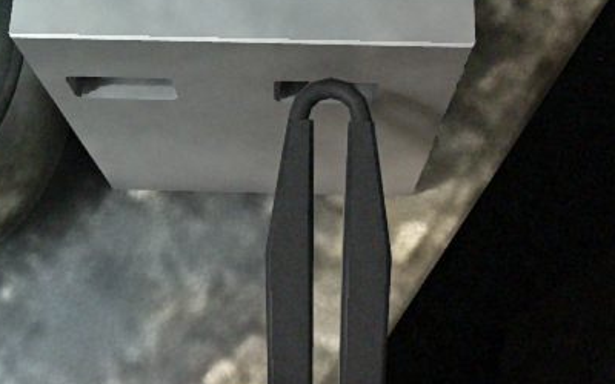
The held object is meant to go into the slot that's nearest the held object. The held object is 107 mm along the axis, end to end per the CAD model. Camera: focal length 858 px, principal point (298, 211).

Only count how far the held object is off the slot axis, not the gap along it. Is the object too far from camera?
No
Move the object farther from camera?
Yes
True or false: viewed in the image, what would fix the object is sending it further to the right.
False
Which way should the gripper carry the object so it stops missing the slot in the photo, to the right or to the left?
It should carry it to the left.
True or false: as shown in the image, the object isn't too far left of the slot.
True
